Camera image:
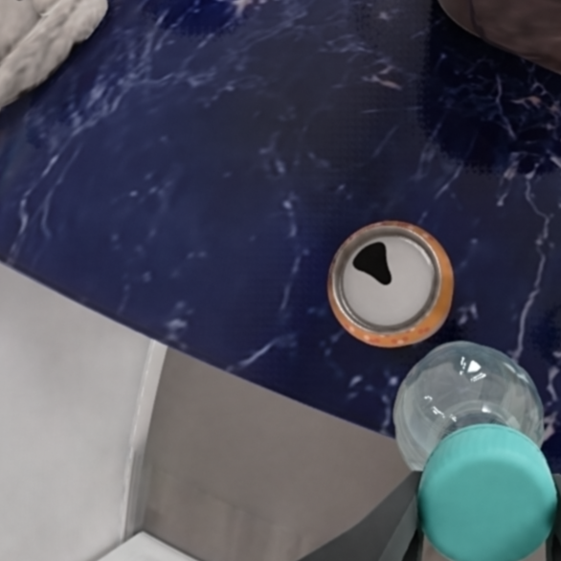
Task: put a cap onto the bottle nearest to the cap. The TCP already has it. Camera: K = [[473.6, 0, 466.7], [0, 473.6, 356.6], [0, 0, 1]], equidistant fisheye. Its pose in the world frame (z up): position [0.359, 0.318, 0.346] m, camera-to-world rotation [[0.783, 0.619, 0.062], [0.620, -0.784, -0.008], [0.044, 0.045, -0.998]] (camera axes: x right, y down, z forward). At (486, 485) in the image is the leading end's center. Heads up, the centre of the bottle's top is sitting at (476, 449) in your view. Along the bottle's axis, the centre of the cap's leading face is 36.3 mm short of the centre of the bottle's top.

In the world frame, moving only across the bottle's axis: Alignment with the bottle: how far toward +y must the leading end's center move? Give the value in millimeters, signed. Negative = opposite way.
0

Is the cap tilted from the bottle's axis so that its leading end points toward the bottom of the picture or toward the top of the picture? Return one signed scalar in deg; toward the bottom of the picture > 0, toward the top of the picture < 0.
-4.2
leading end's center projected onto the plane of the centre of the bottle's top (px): (476, 449)
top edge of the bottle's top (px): (476, 399)
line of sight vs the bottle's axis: 14.3 deg

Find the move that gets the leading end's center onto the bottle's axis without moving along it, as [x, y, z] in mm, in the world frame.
[-0.2, -0.1, 0.0]
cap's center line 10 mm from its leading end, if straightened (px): (489, 498)
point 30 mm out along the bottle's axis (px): (483, 477)
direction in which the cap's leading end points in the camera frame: [0.02, -0.12, 0.99]

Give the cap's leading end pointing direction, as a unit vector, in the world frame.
[0.00, 0.10, -1.00]

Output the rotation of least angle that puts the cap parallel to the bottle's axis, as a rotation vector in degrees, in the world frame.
[-6, 0, 0]
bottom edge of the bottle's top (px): (475, 497)
